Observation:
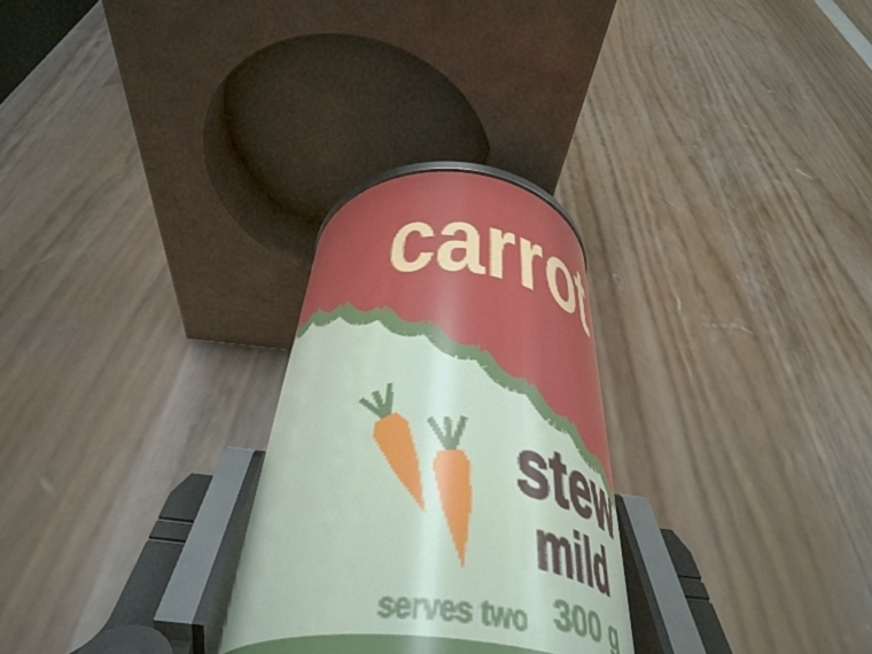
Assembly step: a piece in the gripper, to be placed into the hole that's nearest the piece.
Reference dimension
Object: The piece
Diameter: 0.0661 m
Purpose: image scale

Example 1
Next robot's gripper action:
Shift the piece 26.6 mm left and 16.8 mm closer to the camera. Then slide it straight in.
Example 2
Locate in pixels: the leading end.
(449, 272)
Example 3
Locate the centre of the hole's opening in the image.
(349, 176)
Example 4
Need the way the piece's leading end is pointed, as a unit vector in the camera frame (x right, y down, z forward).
[0.06, -0.77, 0.64]
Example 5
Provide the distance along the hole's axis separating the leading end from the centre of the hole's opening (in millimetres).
10.5
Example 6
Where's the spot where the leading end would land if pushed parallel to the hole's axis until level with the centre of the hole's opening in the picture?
(450, 243)
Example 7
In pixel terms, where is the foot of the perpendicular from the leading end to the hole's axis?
(343, 204)
